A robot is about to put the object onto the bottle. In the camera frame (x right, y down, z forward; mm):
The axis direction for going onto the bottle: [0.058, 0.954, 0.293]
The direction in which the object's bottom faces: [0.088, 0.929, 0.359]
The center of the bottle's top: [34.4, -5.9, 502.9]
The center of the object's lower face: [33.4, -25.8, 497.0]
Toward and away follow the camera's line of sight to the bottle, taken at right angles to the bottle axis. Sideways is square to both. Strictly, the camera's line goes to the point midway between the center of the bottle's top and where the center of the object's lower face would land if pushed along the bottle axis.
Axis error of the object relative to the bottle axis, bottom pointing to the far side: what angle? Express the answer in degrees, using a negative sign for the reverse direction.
4
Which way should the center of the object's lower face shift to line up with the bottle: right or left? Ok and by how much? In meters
0.0002 m left
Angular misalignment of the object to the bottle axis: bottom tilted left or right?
Right
